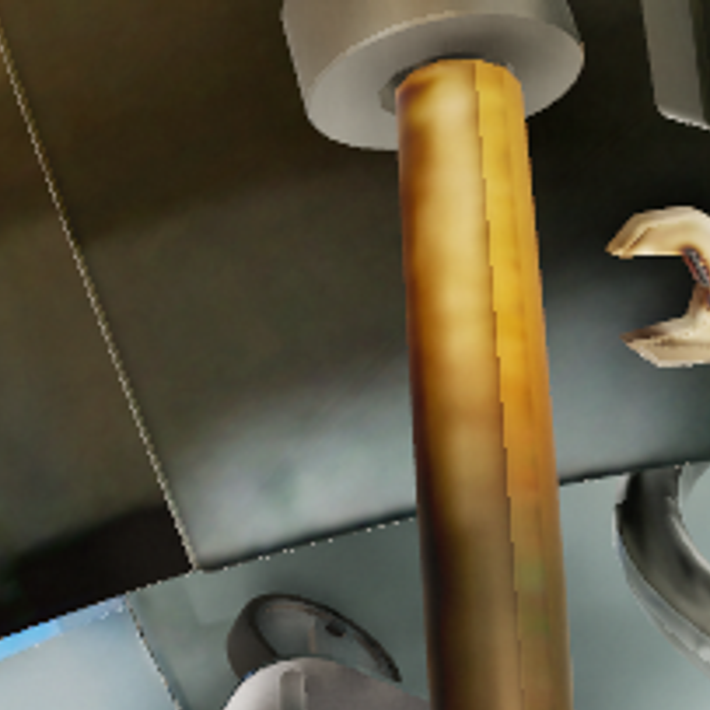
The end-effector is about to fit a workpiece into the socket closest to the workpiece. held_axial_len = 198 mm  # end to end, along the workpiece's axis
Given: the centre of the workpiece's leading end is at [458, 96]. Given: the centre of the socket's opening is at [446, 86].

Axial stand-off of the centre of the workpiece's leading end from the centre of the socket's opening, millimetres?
4.1 mm
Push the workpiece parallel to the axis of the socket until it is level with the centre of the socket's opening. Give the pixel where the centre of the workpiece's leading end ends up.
[449, 67]
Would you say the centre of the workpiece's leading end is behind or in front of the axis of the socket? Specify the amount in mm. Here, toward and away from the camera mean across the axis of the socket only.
4.2 mm in front
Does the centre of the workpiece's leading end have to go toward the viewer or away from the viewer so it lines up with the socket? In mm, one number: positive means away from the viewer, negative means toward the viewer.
+4.2
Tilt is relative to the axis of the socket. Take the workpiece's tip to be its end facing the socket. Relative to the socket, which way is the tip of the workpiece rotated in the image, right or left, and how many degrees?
Right, 8 degrees
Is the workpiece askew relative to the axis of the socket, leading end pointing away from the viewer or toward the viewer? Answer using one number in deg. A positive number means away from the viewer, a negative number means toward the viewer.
+11
